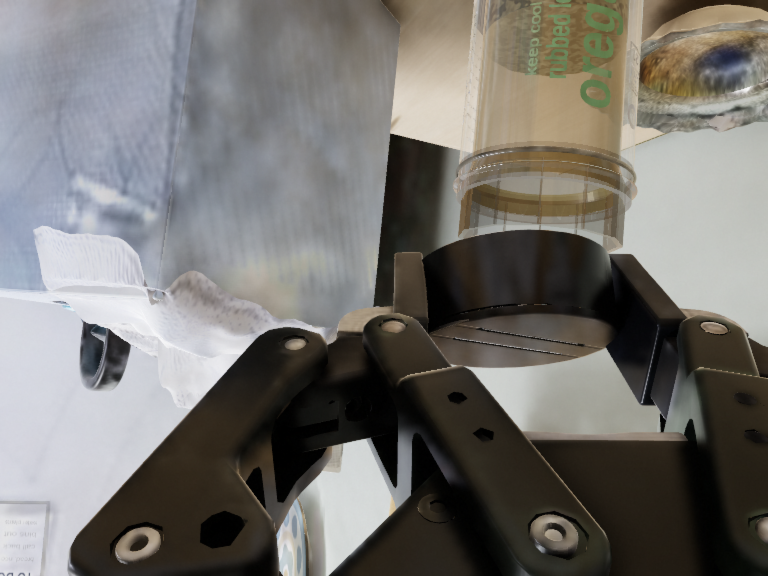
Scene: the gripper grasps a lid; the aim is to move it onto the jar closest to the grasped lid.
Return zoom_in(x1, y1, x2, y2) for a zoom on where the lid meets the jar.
zoom_in(350, 90, 740, 480)
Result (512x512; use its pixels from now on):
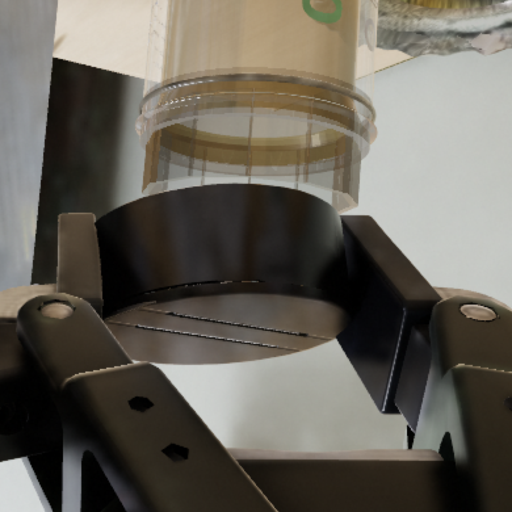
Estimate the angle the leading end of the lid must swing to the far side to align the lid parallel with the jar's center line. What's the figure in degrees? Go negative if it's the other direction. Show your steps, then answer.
If it were straight, the lid would be seen about 81° from end-on
It's seen about 68° from end-on
Its tail end leans 81 - 68 = 13° to the near side, so its leading end points to the far side
=> -13
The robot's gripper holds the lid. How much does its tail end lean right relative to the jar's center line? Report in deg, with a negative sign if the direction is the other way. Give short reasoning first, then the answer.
Leading end at (208, 238)
10 mm back along its center line: (213, 286)
If it were straight, that would be at (204, 288)
The difference has a component of 8.4 px right
At about 5.22 px/mm, that's 8.4 / 5.22 = 1.6 mm
Its tail end leans asin(1.6 / 10) = 9° that way, so its leading end points left
=> 9
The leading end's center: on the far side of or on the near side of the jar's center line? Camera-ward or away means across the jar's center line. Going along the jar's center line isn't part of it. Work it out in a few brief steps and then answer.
Leading end at (208, 238), jar at (246, 200)
Gap along the axis ≈ 10.1 mm
Pushed straight on, it lands at (212, 188)
Its miss has a component of 9.4 px to the near side
Scale that way ≈ 1.04 px/mm
Offset = 9.4 / 1.04 = 9.0 mm
=> near side
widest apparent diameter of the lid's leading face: 259 px
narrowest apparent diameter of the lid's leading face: 96 px
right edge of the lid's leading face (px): (339, 228)
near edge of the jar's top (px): (250, 175)
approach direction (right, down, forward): [0.11, -0.99, 0.12]
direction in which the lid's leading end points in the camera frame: [-0.01, -0.93, 0.36]
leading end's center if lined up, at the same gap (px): (242, 247)
